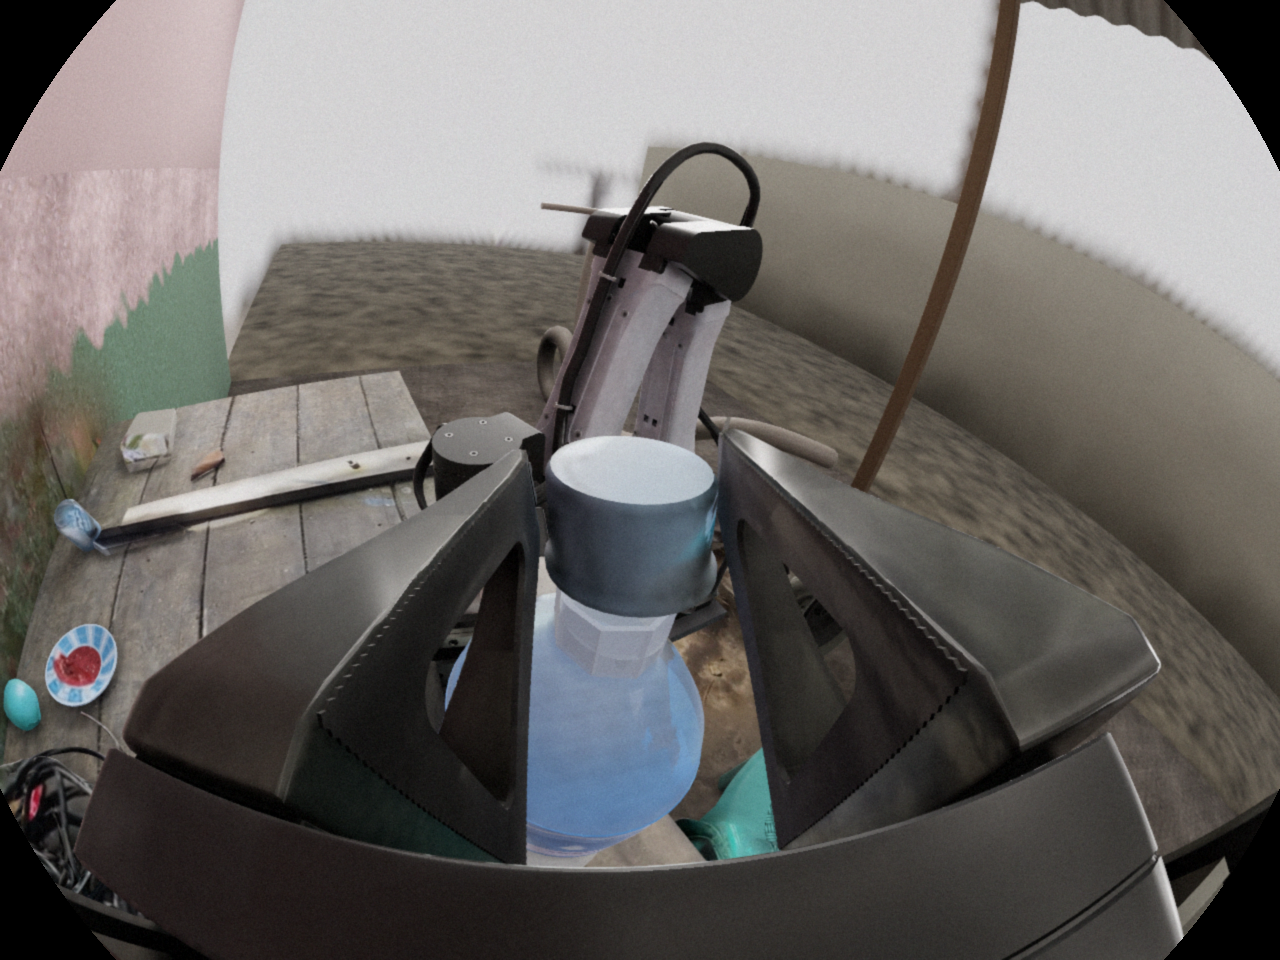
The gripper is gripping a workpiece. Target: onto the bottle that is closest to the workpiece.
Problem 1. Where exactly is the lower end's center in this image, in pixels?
[630, 561]
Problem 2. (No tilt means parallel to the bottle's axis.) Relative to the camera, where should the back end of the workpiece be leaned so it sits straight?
Toward the camera
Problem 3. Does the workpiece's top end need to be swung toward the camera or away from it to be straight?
The top end needs to be swung toward the camera.
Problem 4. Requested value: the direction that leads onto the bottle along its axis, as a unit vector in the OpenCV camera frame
[-0.20, 0.82, 0.53]
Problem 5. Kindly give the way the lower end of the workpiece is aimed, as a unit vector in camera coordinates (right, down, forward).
[-0.08, 0.89, 0.44]
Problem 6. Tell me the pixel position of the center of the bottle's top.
[620, 584]
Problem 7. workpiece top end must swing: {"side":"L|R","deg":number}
{"side":"R","deg":8}
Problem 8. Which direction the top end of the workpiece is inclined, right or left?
It is inclined to the left.
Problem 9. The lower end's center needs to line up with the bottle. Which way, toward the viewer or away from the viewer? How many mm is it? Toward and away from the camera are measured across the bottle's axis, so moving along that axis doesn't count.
Away, 6.0 mm
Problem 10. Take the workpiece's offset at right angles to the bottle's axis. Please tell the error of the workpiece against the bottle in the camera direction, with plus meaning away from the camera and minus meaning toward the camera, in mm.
-6.0 mm
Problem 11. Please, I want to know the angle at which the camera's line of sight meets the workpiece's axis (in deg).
54°
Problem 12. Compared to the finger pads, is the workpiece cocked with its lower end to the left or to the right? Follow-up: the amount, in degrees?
Left, 7°
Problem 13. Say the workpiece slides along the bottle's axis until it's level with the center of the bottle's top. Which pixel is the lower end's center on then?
[619, 604]
